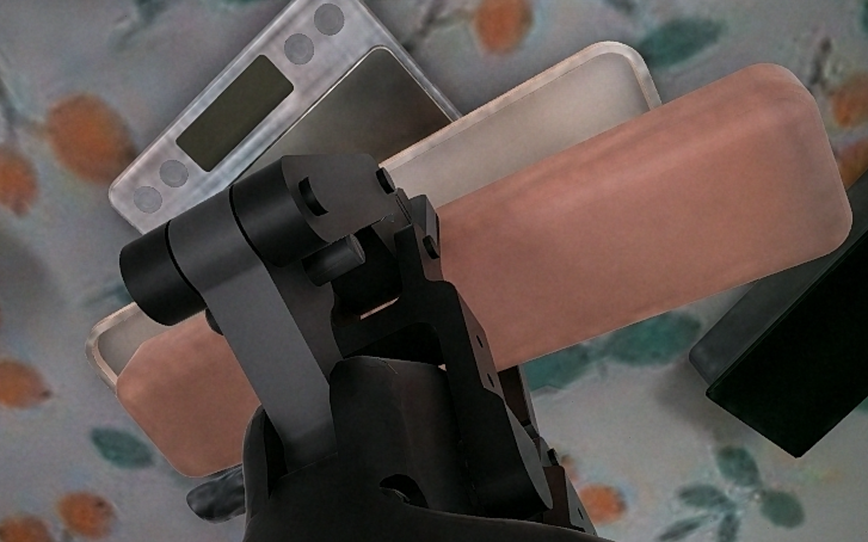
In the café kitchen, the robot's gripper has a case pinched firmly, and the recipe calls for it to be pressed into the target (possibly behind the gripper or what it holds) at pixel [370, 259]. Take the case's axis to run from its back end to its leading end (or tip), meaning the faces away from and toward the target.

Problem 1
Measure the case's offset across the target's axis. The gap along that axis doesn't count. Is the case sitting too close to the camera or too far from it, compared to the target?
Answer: Too close

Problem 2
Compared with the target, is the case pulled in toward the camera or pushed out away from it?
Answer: Pulled in

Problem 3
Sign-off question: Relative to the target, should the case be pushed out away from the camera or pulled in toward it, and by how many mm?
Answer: Out away from the camera, 4 mm

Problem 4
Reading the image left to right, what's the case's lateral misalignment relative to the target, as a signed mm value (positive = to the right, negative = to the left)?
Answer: +19 mm

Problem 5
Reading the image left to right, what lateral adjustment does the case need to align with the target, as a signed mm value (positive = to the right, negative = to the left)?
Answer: -19 mm

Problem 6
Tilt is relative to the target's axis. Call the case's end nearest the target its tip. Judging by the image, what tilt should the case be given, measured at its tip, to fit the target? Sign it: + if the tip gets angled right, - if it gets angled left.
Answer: -11°

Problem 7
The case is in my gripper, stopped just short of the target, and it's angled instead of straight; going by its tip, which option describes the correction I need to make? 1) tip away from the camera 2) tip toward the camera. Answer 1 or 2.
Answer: 1
